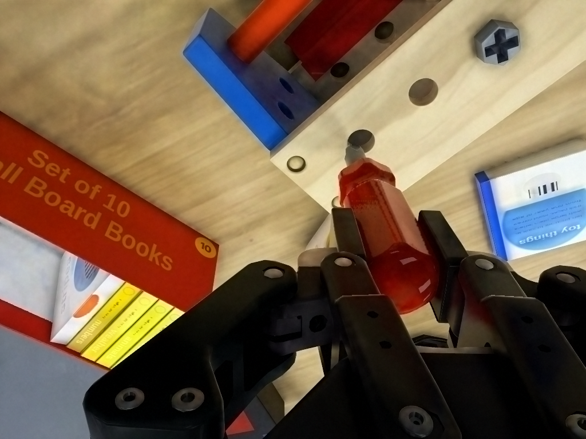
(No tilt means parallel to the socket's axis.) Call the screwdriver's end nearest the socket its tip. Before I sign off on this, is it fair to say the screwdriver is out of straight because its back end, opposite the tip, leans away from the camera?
No
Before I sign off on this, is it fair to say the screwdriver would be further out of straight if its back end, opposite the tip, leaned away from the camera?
No
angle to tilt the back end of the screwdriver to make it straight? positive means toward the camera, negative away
-11°
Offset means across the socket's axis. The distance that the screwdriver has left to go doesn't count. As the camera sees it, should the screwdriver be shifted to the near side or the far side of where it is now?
the far side
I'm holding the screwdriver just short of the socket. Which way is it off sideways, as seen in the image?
Left.
